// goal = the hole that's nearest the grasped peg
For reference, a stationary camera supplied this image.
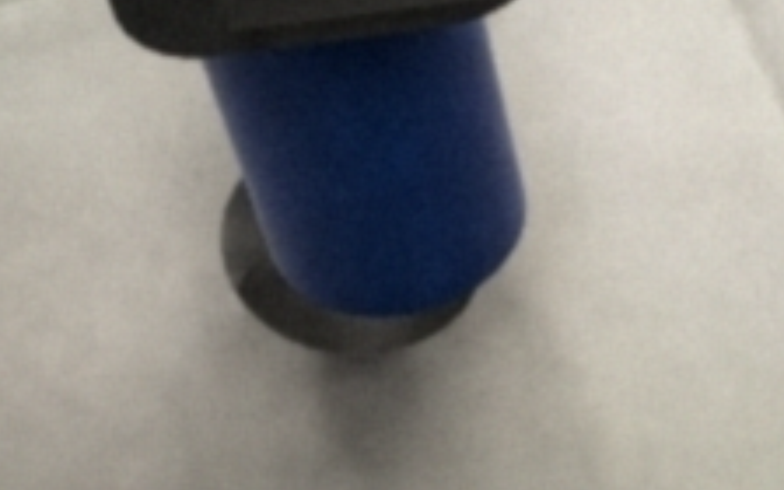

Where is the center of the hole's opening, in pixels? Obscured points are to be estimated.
[356, 238]
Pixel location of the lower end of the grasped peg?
[399, 220]
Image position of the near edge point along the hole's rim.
[349, 354]
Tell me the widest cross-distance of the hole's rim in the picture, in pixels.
266
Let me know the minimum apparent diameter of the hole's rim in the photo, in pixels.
224
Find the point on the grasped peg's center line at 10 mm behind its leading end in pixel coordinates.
[368, 117]
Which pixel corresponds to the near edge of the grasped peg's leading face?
[388, 322]
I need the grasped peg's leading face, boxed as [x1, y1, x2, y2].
[269, 124, 527, 322]
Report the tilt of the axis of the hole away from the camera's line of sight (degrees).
28
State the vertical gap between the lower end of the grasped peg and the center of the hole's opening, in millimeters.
7
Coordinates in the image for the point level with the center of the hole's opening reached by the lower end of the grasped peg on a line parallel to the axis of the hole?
[395, 273]
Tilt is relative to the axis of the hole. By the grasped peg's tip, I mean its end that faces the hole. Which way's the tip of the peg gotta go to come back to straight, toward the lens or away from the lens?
Away
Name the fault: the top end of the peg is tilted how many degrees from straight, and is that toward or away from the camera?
10 degrees away from the camera
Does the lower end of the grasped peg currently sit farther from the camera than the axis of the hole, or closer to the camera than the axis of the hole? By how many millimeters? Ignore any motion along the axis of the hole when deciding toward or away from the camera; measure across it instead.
2 mm closer
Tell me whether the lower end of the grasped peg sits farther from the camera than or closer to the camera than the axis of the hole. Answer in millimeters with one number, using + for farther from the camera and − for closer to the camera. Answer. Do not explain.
-2
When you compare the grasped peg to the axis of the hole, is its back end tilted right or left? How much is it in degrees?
13° left
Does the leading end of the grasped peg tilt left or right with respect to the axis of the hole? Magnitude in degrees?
13° right
